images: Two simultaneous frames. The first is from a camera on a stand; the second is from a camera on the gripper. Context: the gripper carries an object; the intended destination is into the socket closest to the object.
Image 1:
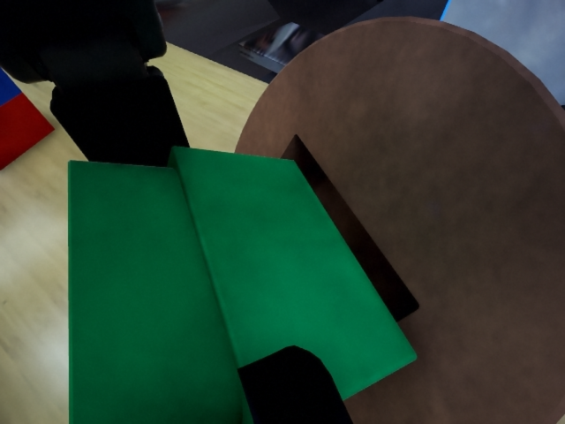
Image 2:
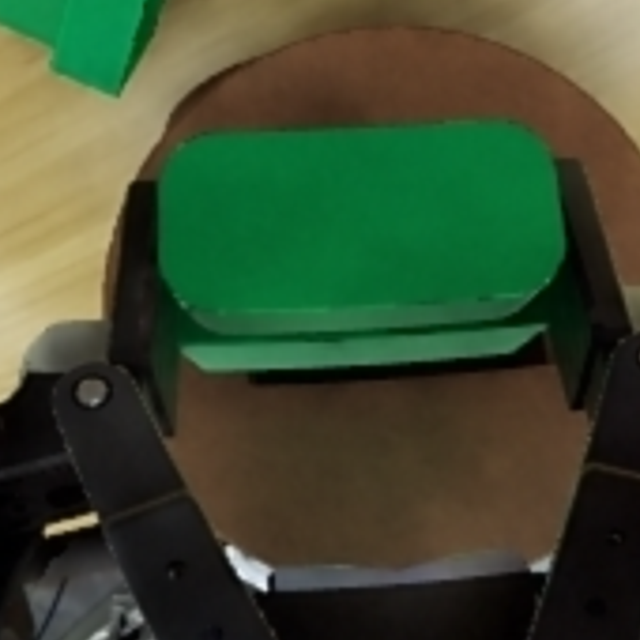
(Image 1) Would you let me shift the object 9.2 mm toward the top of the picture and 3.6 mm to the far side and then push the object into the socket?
Not yet. Tilt the object's rear end 3° to the near side, pivoting on its leading end. Then make that move, and slide it straight in.
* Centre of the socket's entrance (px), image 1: [314, 238]
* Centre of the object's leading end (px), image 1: [313, 268]
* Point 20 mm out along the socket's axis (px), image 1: [263, 242]
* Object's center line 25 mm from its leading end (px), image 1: [237, 281]
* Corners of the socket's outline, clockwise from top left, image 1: [295, 132], [421, 307], [335, 361], [254, 200]
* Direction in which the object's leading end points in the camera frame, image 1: [0.81, -0.01, 0.59]
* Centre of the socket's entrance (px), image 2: [400, 298]
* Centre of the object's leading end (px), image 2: [353, 290]
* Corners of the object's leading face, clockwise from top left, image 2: [198, 223], [497, 209], [514, 352], [201, 370]
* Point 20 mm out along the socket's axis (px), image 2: [405, 284]
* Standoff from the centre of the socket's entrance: 5.8 mm
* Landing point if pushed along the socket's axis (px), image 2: [353, 294]
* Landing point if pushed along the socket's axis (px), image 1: [326, 266]
